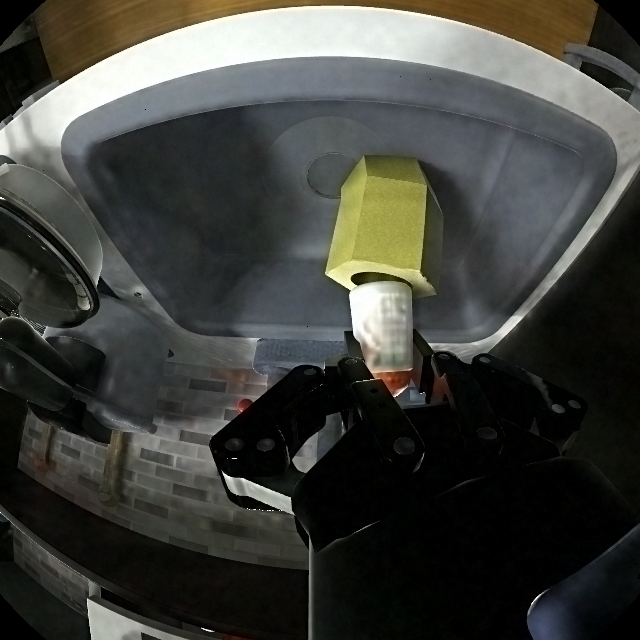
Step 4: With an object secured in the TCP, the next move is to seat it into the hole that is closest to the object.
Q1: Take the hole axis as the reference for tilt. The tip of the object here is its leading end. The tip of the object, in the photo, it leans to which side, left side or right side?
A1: left
